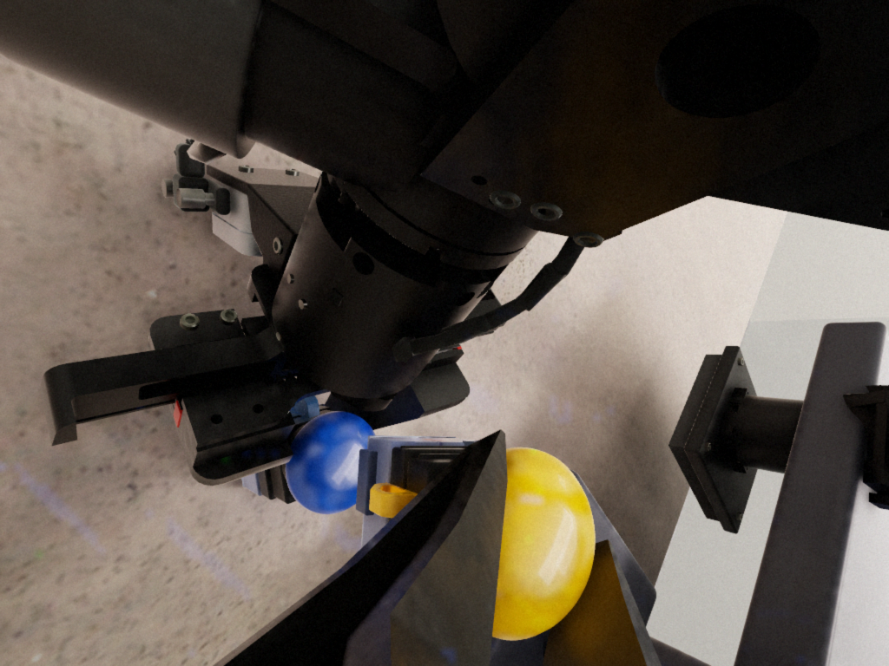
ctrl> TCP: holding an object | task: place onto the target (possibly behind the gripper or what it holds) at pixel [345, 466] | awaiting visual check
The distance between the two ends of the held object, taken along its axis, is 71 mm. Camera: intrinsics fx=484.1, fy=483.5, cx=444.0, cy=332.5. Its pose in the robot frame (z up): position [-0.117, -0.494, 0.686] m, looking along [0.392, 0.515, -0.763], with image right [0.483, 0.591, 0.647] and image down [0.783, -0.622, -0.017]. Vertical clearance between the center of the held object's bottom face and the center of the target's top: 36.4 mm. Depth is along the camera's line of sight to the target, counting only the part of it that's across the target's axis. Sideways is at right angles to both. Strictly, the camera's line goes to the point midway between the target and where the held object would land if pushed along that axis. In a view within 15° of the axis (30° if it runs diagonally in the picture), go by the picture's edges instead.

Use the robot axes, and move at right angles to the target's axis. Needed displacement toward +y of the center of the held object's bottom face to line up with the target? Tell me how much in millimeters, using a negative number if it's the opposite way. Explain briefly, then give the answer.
Move toward the bottom of the picture ≈ -1.0 mm, along [0.40, -0.92, 0.00]
Move further from the camera ≈ -4.0 mm, along [0.92, 0.40, 0.00]
y: -1.0 × -0.92 + -4.0 × 0.4 = -0.7 mm
Answer: -0.7

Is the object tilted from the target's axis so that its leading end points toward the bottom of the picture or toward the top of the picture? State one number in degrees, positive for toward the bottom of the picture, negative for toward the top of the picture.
0

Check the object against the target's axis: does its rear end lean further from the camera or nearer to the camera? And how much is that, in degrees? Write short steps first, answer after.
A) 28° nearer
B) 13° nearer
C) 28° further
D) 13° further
Leading end at [406, 494]
50 mm back along its center line: [490, 526]
If it were straight, that would be at [519, 539]
The difference has a component of 28.0 px nearer to the camera
At about 2.56 px/mm, that's 28.0 / 2.56 = 10.9 mm
Its rear end leans asin(10.9 / 50) = 13° that way, so its leading end points further from the camera
Answer: B

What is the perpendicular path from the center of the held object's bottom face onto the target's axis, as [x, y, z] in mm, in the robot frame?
[-4.1, -0.7, 0.0]

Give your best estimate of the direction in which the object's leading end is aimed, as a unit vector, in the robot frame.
[0.20, 0.08, -0.98]

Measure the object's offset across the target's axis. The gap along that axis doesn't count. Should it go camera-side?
Yes.

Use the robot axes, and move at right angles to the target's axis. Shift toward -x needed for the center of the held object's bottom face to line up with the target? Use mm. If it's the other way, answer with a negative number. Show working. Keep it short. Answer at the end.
Move toward the bottom of the picture ≈ -1.0 mm, along [0.40, -0.92, 0.00]
Move further from the camera ≈ -4.0 mm, along [0.92, 0.40, 0.00]
x: -1.0 × 0.4 + -4.0 × 0.92 = -4.1 mm
Answer: 4.1

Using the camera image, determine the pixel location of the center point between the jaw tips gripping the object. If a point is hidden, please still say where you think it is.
[535, 497]

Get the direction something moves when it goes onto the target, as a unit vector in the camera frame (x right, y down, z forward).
[-0.65, 0.02, 0.76]

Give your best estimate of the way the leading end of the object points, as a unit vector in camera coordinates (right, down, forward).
[-0.49, 0.13, 0.86]

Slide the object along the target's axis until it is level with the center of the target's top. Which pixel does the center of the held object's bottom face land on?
[352, 472]
